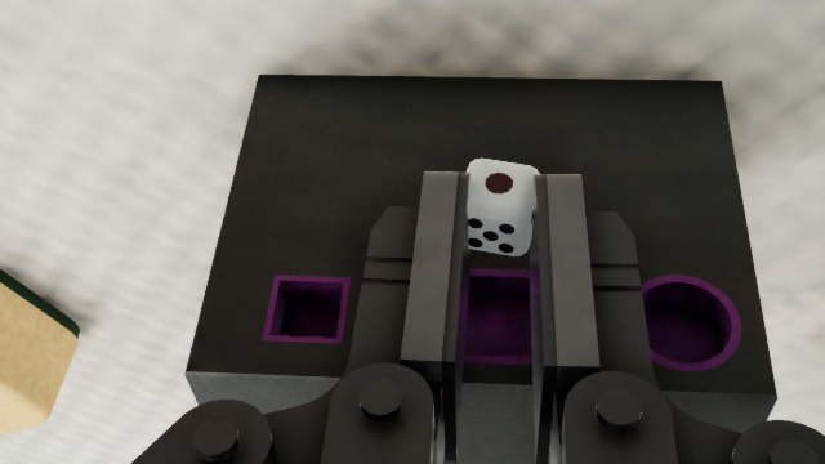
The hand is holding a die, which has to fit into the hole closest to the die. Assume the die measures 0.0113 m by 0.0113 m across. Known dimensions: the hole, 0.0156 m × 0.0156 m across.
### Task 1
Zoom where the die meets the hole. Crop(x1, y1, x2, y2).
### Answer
crop(360, 110, 650, 400)
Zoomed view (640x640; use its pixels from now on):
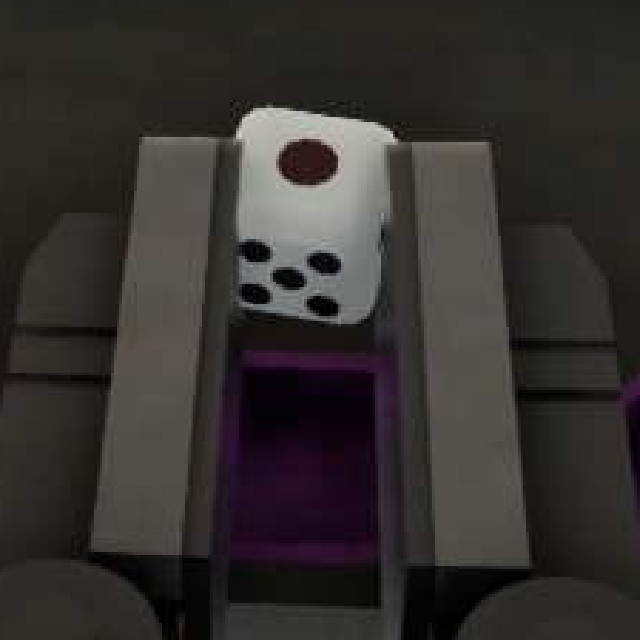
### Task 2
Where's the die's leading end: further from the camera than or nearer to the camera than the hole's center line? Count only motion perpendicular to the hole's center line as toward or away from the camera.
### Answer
further
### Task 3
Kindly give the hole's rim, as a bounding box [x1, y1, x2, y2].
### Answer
[181, 364, 397, 546]
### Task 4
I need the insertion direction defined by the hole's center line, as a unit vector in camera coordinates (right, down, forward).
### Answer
[0.05, 0.62, 0.78]
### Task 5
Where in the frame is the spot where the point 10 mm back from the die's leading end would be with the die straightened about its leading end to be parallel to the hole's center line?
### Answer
(308, 173)
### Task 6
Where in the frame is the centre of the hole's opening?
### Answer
(291, 452)
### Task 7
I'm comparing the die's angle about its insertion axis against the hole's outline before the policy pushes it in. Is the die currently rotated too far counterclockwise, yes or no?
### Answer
No.
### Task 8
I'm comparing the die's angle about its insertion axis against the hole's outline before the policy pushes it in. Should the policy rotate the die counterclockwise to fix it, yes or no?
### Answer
Yes.
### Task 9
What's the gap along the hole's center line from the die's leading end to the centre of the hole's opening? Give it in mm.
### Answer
16 mm
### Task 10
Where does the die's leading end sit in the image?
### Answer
(305, 266)
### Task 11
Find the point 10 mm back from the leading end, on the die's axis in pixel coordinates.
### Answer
(307, 174)
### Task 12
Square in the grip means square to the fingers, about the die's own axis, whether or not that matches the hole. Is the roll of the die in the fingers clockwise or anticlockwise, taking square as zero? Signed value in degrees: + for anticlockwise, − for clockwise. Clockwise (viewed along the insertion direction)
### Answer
-11
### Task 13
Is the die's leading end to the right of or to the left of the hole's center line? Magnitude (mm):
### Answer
1 mm right
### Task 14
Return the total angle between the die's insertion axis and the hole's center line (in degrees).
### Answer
1
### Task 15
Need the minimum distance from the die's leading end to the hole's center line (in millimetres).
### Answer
5
